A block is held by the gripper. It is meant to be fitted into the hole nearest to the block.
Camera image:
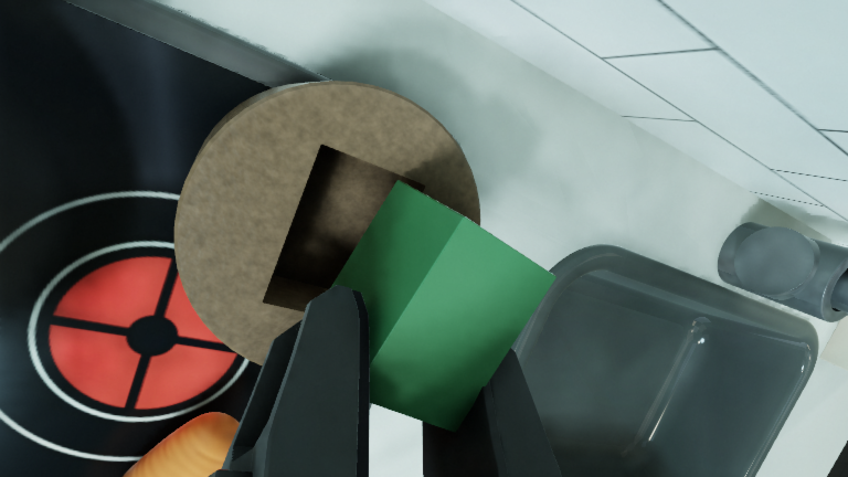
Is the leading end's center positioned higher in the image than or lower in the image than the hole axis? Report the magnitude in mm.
7.8 mm lower

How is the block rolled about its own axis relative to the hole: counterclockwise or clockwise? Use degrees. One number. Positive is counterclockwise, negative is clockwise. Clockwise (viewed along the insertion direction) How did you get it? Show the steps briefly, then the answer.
Across its leading end, its midline runs from (359, 328) to (437, 204)
Matched to the hole, that would run from (371, 332) to (426, 199)
So it's rolled about 11° clockwise
Answer: -11

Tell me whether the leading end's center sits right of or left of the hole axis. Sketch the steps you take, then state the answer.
Leading end at (398, 267), hole at (346, 242)
Gap along the axis ≈ 2.0 mm
Pushed straight in, it lands at (395, 264)
Its miss has a component of 48.4 px right
Scale that way ≈ 3.8 px/mm
Offset = 48.4 / 3.8 = 12.7 mm
Answer: Right

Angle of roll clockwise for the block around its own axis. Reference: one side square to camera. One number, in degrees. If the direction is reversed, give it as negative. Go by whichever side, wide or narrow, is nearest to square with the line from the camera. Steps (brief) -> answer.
Across its leading end, its midline runs from (359, 328) to (437, 204)
Square to the camera, that would run from (343, 318) to (451, 217)
So it's rolled about 17° counterclockwise
Answer: -17

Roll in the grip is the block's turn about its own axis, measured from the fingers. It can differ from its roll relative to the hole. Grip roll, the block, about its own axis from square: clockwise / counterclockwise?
Clockwise

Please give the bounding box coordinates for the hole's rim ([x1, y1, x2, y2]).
[261, 143, 425, 326]

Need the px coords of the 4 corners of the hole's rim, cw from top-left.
(321, 143), (425, 185), (368, 326), (261, 302)

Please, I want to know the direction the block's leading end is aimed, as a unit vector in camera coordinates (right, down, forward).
[-0.37, -0.29, 0.88]

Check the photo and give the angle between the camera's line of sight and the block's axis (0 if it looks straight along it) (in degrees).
28
